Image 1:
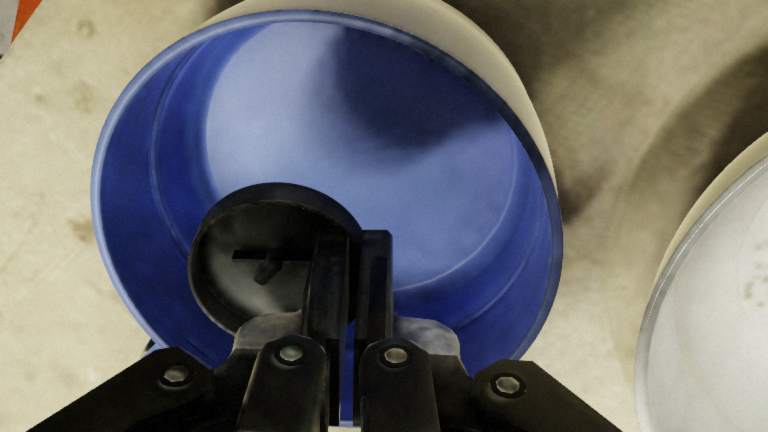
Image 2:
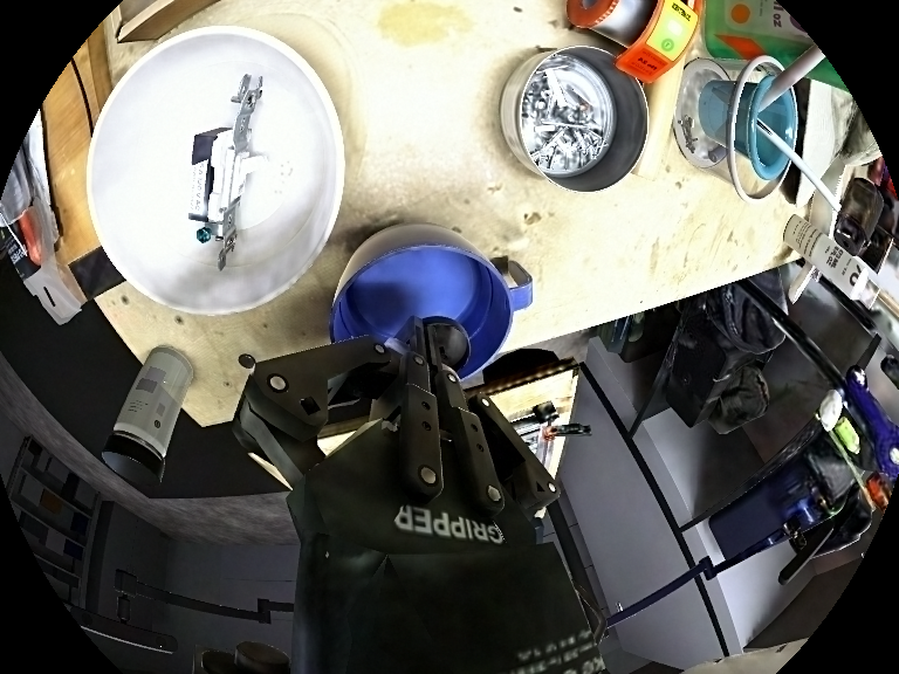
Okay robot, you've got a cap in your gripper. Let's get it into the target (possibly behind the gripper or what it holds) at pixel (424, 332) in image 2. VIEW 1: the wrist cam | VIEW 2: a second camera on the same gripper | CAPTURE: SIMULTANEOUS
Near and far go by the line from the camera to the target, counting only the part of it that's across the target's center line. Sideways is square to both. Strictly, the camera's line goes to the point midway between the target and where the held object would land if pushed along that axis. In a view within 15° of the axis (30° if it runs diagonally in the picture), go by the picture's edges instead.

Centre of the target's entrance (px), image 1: [318, 246]
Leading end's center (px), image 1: [282, 256]
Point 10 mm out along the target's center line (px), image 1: [308, 270]
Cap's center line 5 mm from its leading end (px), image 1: [280, 270]
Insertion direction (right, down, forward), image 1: [0.15, -0.49, 0.86]
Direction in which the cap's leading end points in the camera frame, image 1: [0.01, -0.52, 0.85]
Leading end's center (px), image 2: [435, 344]
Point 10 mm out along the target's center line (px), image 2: [427, 343]
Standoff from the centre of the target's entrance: 6.5 mm
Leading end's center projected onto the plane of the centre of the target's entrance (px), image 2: [433, 337]
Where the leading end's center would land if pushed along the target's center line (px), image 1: [289, 241]
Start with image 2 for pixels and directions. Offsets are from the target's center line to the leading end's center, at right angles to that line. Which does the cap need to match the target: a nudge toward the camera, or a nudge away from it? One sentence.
It needs a nudge toward the camera.
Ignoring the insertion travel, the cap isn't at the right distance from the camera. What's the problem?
It's too far from the camera.
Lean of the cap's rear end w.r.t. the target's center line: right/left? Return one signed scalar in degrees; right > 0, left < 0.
-4
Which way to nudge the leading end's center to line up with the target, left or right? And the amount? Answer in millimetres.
Left, 4.0 mm
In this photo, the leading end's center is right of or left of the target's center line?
Right
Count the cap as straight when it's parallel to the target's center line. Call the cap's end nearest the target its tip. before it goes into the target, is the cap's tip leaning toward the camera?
no
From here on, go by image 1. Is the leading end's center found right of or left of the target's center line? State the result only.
Left
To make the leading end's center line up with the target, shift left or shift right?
Right
